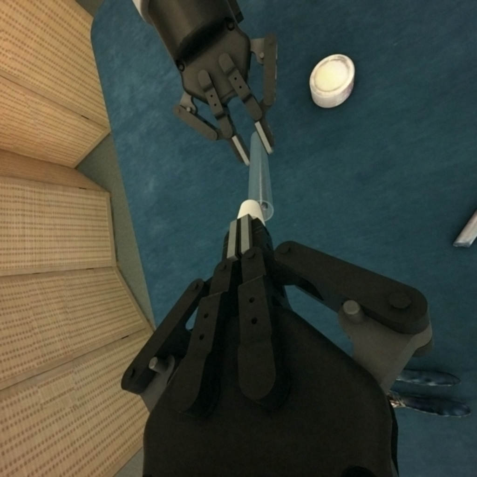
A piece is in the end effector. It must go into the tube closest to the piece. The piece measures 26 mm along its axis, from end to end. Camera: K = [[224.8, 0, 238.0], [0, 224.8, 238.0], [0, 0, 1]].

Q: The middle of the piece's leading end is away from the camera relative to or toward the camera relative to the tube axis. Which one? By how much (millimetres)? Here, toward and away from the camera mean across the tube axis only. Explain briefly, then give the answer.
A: Leading end at [250, 207], tube at [260, 211]
Gap along the axis ≈ 1.7 mm
Pushed straight in, it lands at [250, 206]
Its miss has a component of 5.4 px toward the camera
Scale that way ≈ 1.06 px/mm
Offset = 5.4 / 1.06 = 5.1 mm
Answer: Toward, 5.1 mm
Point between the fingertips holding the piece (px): [247, 232]
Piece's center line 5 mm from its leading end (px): [250, 211]
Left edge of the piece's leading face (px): [240, 207]
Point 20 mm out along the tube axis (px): [261, 226]
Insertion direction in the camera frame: [0.06, -0.64, 0.77]
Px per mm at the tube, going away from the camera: 1.0
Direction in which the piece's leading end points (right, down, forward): [0.04, -0.64, 0.76]
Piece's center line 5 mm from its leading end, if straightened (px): [250, 211]
